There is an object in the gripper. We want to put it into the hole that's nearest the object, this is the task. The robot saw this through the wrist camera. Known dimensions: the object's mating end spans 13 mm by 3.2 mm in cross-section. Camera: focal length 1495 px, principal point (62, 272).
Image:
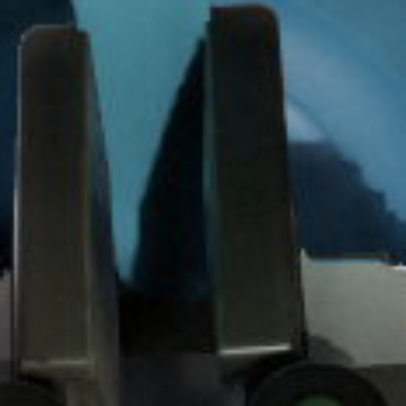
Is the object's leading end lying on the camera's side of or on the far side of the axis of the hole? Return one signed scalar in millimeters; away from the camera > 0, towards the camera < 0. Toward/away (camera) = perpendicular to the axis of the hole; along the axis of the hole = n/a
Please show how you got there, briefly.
Leading end at (176, 292), hole at (177, 323)
Gap along the axis ≈ 1.9 mm
Pushed straight in, it lands at (178, 302)
Its miss has a component of 21.0 px away from the camera
Scale that way ≈ 6.67 px/mm
Offset = 21.0 / 6.67 = 3.1 mm
So: +3.1

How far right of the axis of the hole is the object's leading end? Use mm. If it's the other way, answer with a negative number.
+0.5

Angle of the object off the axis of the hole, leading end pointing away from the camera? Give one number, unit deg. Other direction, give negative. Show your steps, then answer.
If it were straight, the object would be seen about 37° from end-on
It's seen about 33° from end-on
Its rear end leans 37 - 33 = 4° towards the camera, so its leading end points away from the camera
So: +4

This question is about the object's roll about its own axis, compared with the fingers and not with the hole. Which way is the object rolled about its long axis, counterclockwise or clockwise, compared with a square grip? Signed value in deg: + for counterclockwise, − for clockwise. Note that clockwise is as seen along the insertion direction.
-3

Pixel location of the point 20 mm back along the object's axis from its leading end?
(164, 194)

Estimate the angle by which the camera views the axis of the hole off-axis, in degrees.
36
